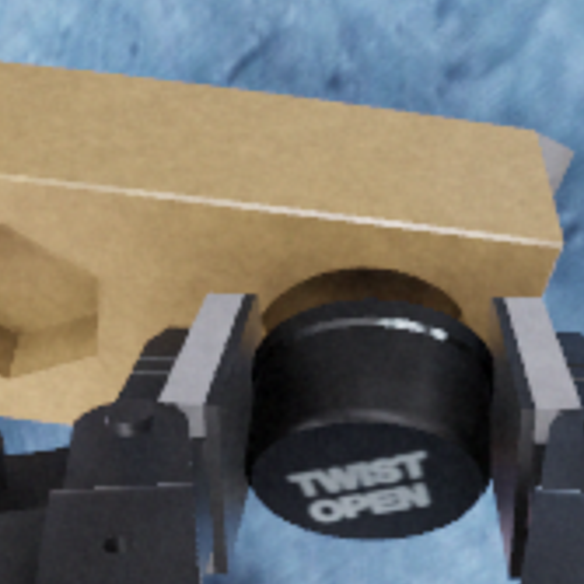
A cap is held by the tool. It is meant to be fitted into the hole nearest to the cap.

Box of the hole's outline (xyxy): [253, 267, 470, 418]
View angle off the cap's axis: 54 degrees
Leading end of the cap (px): (373, 377)
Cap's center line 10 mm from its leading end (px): (371, 440)
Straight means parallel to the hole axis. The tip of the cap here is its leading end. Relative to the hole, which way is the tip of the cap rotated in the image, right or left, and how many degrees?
Right, 4 degrees
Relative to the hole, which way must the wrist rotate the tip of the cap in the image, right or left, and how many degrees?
Left, 4 degrees
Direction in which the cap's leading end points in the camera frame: [0.03, -0.74, 0.67]
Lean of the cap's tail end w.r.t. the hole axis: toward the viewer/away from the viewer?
Away
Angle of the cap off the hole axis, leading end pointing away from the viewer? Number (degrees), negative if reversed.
-6
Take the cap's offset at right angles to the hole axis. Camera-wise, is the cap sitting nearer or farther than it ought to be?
nearer
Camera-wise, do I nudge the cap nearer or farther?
farther
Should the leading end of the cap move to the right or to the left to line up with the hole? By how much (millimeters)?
1.5 mm left
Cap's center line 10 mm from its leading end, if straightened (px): (376, 435)
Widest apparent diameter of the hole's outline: 218 px
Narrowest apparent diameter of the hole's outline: 151 px
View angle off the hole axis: 46 degrees
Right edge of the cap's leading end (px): (496, 377)
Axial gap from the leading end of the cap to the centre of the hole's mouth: 18.8 mm
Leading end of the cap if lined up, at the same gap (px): (366, 442)
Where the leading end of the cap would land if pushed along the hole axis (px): (369, 282)
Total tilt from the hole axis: 7 degrees
